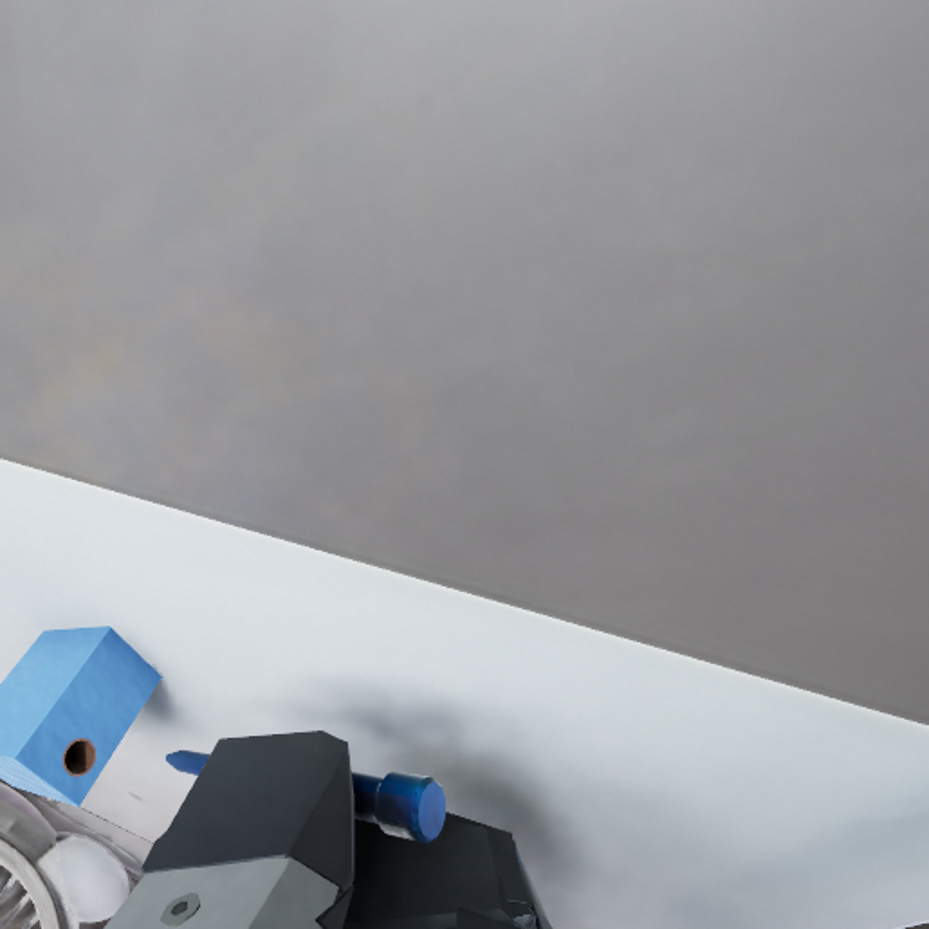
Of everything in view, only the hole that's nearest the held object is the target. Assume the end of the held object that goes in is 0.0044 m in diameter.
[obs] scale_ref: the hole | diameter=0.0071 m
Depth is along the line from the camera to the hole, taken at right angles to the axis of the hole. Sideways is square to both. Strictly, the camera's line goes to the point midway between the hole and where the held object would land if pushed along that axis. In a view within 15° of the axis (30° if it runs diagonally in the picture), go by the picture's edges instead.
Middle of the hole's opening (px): (79, 757)
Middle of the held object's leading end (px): (168, 758)
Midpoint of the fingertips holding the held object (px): (301, 761)
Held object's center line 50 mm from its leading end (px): (393, 802)
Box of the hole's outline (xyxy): [65, 740, 93, 773]
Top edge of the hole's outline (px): (84, 740)
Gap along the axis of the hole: 29 mm
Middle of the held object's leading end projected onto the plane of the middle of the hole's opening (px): (89, 744)
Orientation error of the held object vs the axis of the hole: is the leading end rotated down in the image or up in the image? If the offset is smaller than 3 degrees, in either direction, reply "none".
none
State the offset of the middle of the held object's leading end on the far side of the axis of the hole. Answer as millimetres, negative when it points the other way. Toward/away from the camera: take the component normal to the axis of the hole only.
2
